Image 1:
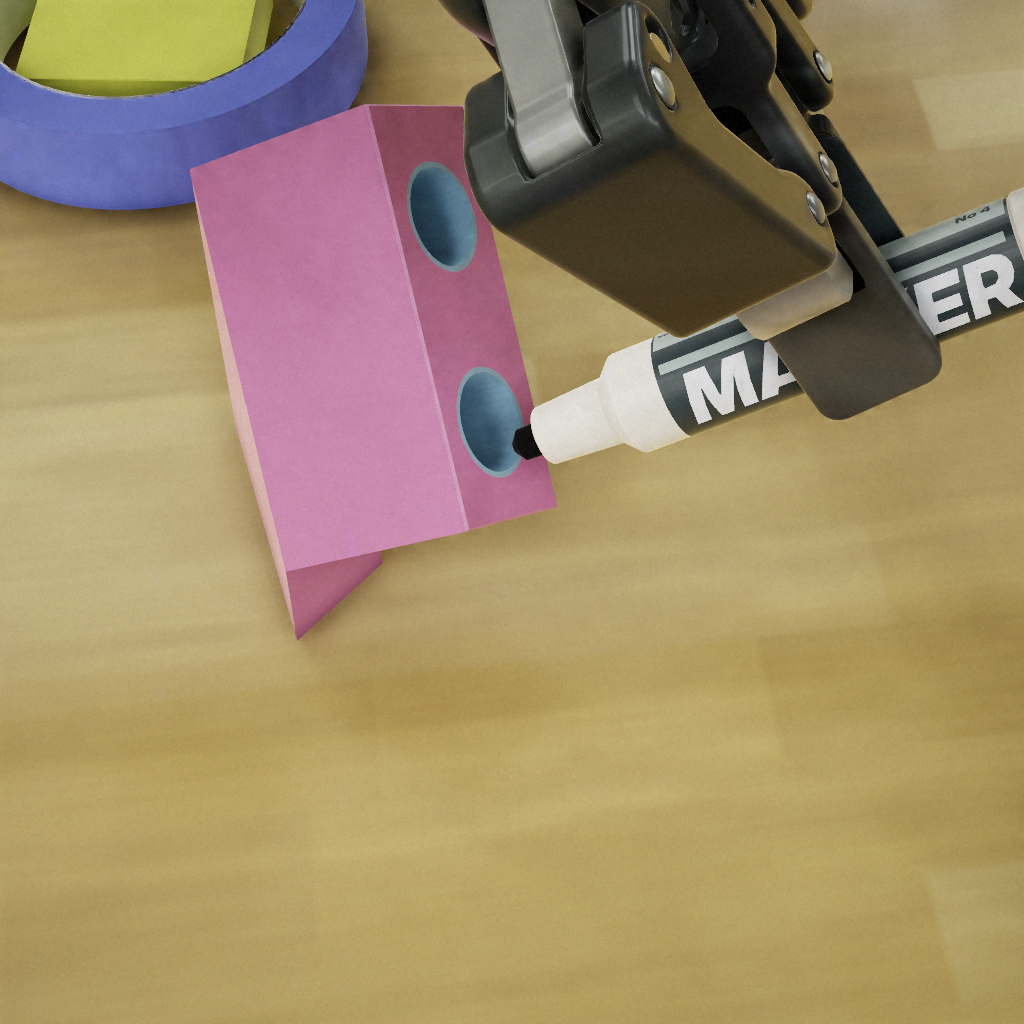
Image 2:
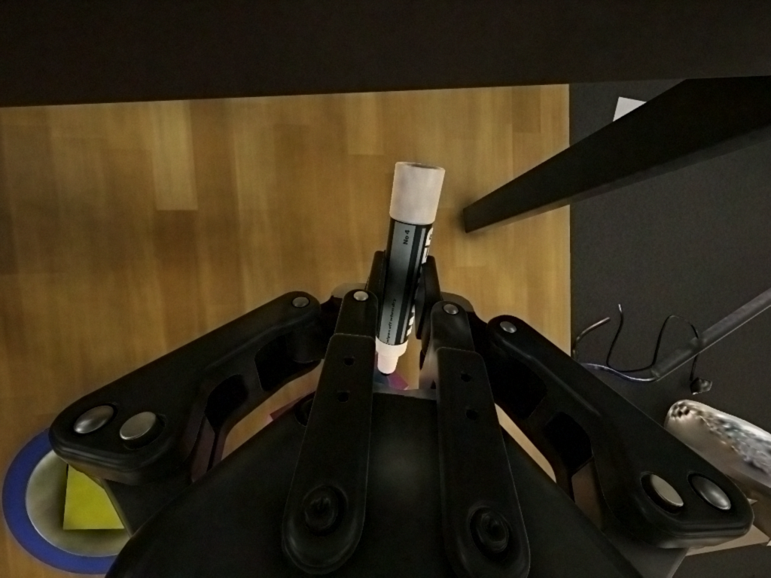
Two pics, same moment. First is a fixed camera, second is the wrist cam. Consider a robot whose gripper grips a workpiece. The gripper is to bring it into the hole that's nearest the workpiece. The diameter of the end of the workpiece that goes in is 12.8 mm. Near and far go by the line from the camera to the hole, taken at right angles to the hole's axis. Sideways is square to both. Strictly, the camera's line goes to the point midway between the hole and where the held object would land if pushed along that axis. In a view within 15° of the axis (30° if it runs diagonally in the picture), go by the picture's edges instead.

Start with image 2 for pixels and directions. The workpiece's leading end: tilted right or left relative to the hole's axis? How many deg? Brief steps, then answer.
Leading end at (385, 373)
50 mm back along its center line: (397, 304)
If it were straight, that would be at (420, 312)
The difference has a component of 24.6 px left
At about 2.01 px/mm, that's 24.6 / 2.01 = 12.2 mm
Its tail end leans asin(12.2 / 50) = 14° that way, so its leading end points right
Answer: right, 14°
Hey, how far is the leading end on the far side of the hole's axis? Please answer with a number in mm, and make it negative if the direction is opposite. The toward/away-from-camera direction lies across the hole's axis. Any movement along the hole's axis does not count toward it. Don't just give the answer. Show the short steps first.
Image 2: leading end at (385, 373), hole at (375, 381)
Image 1: leading end at (515, 447), hole at (491, 421)
Let g be the gap along the axis, d the offset away from image 2's camera, and s the offset to the right in image 2
s ≈ 3.2 mm
In image 2 it looks 6.5 mm out along the axis: 0.65 g + 0.76 d - 0.01 s = 6.5
In image 1 it looks 5.4 mm across the axis (down is positive): 0.95 d + 0.32 s = 5.4
Solving: g = 4.7 mm, d = 4.6 mm
Answer: 4.6
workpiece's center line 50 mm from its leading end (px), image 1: (776, 347)
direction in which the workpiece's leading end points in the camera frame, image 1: [-0.87, 0.32, 0.37]
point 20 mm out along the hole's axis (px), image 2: (387, 359)
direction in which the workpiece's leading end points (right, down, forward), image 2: [-0.12, 0.86, 0.50]
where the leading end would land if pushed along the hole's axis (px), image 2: (382, 378)
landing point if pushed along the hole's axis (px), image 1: (494, 452)
